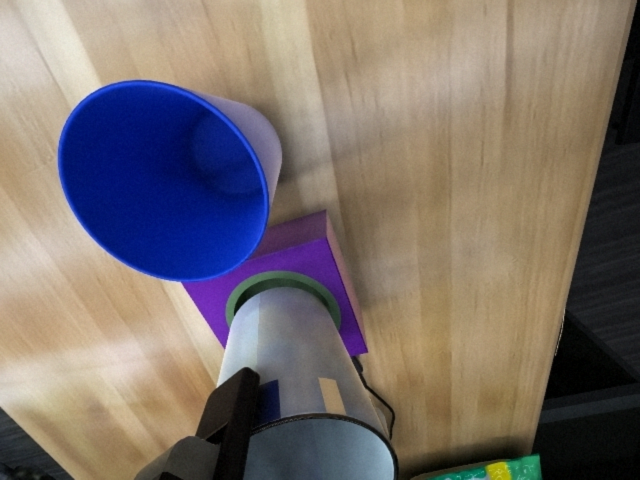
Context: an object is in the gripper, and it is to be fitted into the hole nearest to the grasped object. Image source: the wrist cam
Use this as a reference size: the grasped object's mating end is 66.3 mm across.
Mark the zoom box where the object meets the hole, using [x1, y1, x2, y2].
[160, 190, 450, 480]
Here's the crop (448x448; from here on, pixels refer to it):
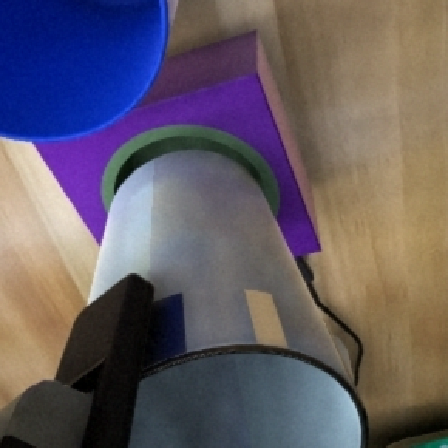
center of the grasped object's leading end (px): (188, 216)
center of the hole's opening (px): (190, 200)
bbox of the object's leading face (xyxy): [111, 148, 261, 278]
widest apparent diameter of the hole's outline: 153 px
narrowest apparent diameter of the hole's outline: 117 px
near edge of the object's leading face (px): (198, 148)
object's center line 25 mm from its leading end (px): (193, 255)
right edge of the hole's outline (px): (265, 212)
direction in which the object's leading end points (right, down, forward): [-0.18, -0.28, 0.94]
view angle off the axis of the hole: 42 degrees
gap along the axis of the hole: 9.0 mm
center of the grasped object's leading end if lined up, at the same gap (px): (187, 214)
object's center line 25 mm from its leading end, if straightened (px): (179, 264)
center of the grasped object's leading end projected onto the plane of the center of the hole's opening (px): (191, 201)
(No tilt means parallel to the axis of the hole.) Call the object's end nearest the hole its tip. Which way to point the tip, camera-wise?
Toward the camera.
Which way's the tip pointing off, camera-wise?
Away from the camera.
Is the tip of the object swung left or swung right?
It's swung left.
